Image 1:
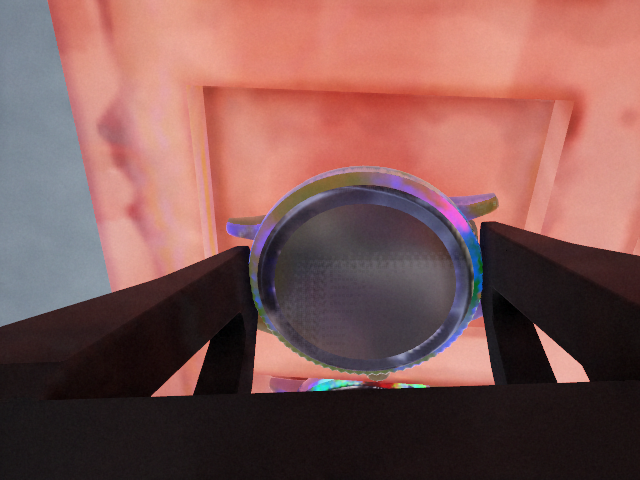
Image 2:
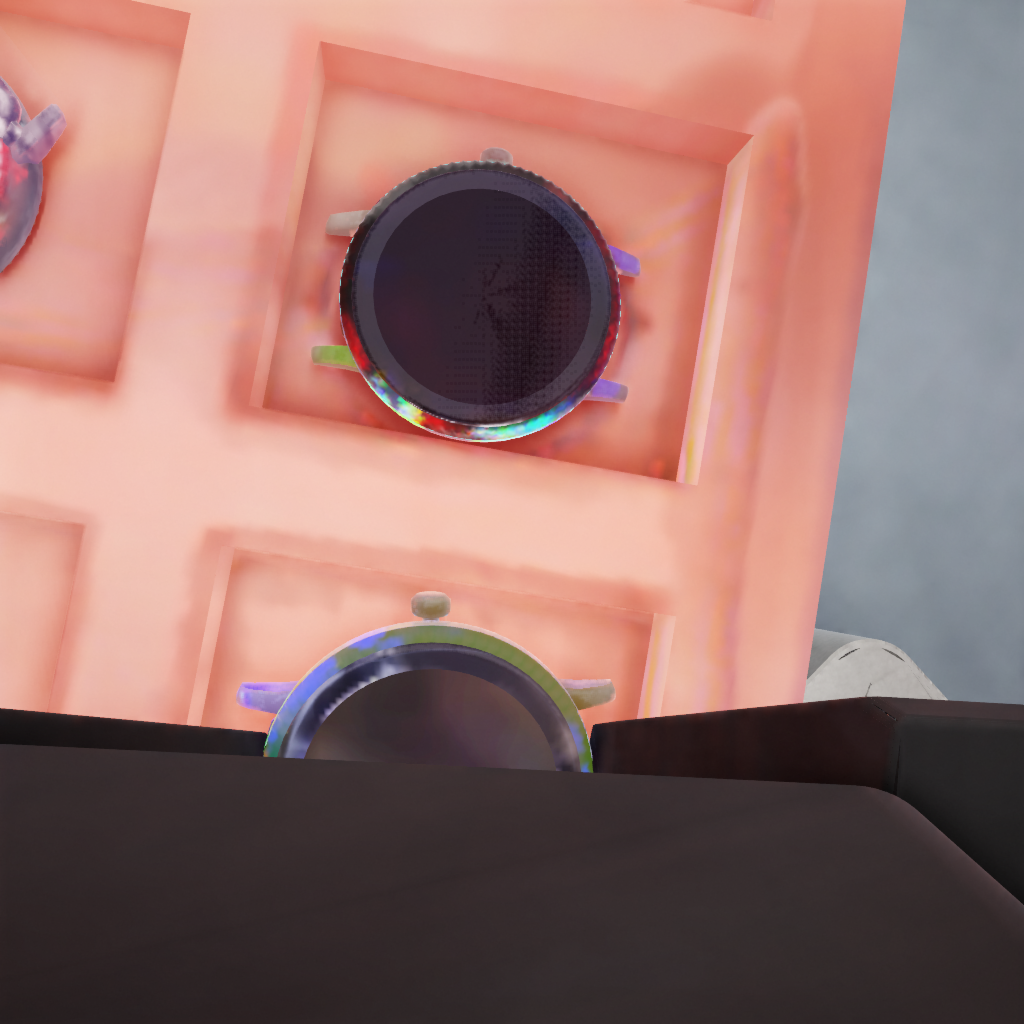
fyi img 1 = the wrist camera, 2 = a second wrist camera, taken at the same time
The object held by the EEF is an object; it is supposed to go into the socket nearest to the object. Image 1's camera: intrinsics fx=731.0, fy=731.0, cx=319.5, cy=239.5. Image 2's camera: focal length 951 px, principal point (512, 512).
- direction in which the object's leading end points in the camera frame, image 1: [0.08, -0.46, 0.88]
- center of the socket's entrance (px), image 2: (421, 772)
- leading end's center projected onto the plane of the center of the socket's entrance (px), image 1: (366, 234)
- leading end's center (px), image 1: (365, 256)
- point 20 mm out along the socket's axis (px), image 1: (365, 288)
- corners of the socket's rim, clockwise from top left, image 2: (217, 541), (676, 615), (619, 995), (143, 943)
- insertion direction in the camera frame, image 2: [-0.13, 0.04, 0.99]

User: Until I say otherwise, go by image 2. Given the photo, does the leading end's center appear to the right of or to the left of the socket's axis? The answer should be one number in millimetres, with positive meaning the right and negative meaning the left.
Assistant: 0.7

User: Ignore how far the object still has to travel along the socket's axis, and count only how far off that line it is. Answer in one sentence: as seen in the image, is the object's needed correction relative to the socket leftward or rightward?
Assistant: Its needed correction is leftward.

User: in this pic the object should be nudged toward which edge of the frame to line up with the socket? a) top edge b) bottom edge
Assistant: b

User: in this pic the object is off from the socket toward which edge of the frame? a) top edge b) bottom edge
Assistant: a
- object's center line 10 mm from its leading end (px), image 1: (364, 283)
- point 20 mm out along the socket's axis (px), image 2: (426, 809)
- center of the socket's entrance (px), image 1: (368, 220)

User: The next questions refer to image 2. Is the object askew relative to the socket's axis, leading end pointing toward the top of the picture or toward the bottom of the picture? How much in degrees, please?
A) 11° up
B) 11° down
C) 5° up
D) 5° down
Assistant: A

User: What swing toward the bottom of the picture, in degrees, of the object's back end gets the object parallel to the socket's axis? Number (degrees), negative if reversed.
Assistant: -11
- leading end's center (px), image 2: (428, 758)
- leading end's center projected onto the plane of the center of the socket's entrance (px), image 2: (426, 748)

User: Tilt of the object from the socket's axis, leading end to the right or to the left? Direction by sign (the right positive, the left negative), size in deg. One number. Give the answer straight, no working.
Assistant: 2

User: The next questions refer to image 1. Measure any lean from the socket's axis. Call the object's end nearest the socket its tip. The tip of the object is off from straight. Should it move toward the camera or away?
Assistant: toward

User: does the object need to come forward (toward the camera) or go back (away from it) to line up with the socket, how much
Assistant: forward, 3.5 mm

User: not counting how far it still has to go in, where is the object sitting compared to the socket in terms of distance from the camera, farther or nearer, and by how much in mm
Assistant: farther, 3.5 mm

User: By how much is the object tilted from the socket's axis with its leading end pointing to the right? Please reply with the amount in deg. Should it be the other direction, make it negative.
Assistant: 0
